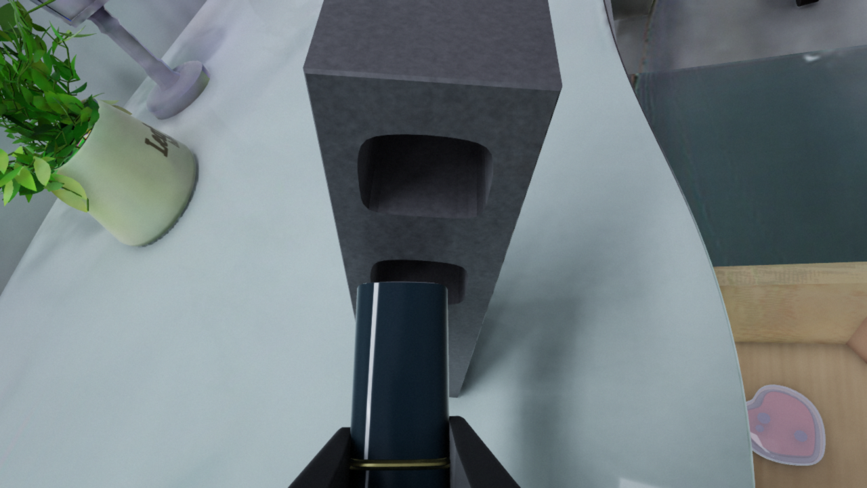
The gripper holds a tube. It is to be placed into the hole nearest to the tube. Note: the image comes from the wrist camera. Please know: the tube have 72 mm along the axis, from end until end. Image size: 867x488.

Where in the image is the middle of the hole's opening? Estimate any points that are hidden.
[419, 283]

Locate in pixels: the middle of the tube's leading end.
[402, 290]

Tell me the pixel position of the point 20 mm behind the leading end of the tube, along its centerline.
[401, 377]

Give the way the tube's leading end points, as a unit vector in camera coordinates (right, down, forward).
[0.00, -0.95, 0.33]

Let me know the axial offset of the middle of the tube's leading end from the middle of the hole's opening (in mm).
6.1

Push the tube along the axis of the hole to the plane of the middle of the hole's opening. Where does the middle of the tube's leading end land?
[404, 268]

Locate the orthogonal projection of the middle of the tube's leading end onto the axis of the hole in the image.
[417, 304]

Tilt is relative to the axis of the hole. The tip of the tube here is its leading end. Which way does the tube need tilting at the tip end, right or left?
Right

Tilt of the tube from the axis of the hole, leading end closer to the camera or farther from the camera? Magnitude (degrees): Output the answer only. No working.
14.4° closer

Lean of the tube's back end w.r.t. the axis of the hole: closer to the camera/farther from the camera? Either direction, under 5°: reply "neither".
Farther

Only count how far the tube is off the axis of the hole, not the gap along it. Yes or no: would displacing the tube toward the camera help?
No

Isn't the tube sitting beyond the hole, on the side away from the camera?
No
